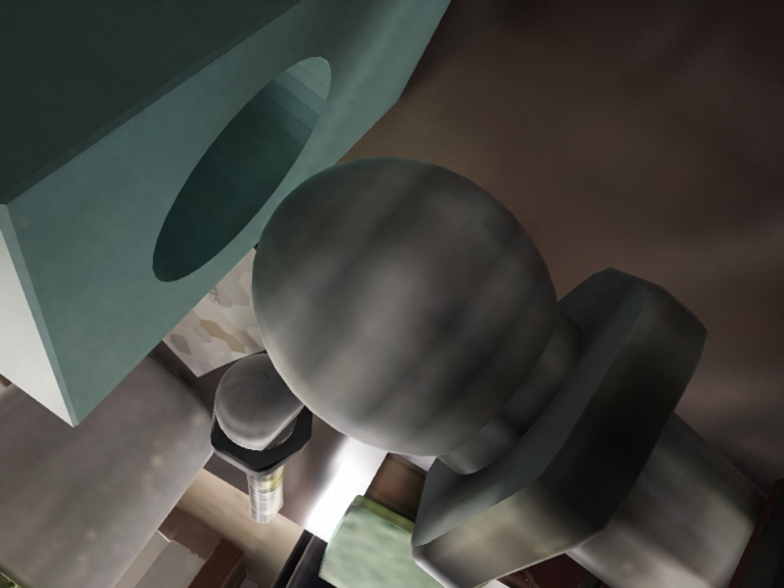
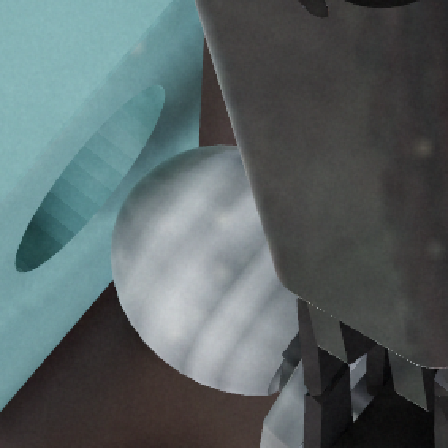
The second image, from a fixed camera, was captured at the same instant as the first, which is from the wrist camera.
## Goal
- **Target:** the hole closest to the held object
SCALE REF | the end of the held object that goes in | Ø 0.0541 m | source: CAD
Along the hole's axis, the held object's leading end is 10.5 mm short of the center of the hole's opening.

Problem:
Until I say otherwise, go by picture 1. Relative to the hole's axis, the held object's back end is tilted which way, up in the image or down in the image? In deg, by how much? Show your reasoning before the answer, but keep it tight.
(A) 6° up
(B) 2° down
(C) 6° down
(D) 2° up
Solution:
Leading end at [283, 205]
50 mm back along its center line: [478, 366]
If it were straight, that would be at [484, 359]
The difference has a component of 8.9 px down in the image
At about 5.02 px/mm, that's 8.9 / 5.02 = 1.8 mm
Its back end leans asin(1.8 / 50) = 2° that way, so its leading end points up in the image
Answer: B

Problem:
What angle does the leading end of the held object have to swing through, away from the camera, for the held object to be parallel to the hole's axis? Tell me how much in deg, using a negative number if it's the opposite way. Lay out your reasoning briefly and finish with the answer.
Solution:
Leading end at [283, 205]
50 mm back along its center line: [478, 366]
If it were straight, that would be at [484, 359]
The difference has a component of 0.6 px closer to the camera
At about 1.15 px/mm, that's 0.6 / 1.15 = 0.5 mm
Its back end leans asin(0.5 / 50) = 1° that way, so its leading end points farther from the camera
Answer: -1

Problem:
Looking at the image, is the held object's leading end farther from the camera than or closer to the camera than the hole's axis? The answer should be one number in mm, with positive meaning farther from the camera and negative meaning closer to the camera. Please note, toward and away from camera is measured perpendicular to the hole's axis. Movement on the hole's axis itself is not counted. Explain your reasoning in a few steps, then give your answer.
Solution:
Picture 1: leading end at [283, 205], hole at [248, 175]
Picture 2: leading end at [136, 189], hole at [91, 180]
Let g be the gap along the axis, d the offset away from picture 1's camera, and s the offset downward in picture 1
s ≈ 0.6 mm
In picture 1 it looks 8.7 mm out along the axis: 0.96 g + 0.26 d = 8.7
In picture 2 it looks -4.9 mm across the axis (down is positive): 0.93 d + 0.36 s = -4.9
Solving: g = 10.6 mm, d = -5.5 mm
Answer: -5.5
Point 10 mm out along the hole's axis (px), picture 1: [287, 205]
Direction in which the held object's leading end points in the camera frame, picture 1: [-0.77, -0.64, -0.03]
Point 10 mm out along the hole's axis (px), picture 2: [123, 205]
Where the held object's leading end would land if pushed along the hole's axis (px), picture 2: [101, 162]
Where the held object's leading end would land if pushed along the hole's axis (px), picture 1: [240, 172]

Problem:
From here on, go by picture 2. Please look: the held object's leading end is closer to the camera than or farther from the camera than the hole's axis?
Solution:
Closer

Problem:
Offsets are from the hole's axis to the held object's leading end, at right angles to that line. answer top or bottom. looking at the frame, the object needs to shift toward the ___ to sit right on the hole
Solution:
bottom

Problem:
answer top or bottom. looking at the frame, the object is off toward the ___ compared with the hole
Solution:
top
